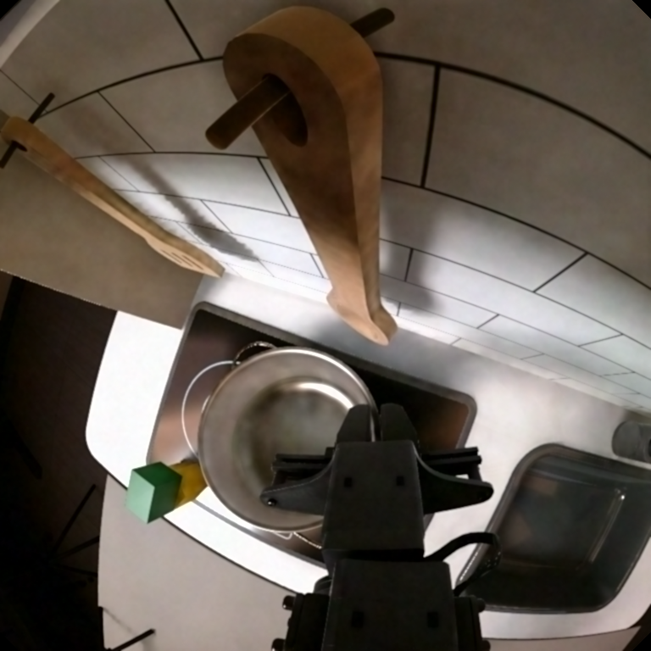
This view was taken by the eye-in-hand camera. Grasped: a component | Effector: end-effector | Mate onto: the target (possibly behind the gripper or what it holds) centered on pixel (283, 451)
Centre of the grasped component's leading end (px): [302, 446]
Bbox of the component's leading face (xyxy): [245, 388, 364, 506]
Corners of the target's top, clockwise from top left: [197, 306], [471, 405], [387, 584], [147, 466]
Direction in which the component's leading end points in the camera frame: [0.18, 0.48, 0.86]
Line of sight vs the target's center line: 22°
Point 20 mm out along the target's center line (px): [275, 456]
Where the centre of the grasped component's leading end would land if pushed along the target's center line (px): [307, 441]
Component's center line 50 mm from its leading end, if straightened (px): [281, 461]
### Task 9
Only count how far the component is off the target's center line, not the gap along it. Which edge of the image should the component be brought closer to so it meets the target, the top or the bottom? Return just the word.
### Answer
bottom
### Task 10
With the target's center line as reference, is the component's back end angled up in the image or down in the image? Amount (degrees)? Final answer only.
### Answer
Up, 18°
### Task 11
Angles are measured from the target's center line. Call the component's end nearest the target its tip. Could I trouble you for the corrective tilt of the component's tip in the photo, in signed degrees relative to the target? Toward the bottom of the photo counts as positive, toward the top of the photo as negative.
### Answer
-18°
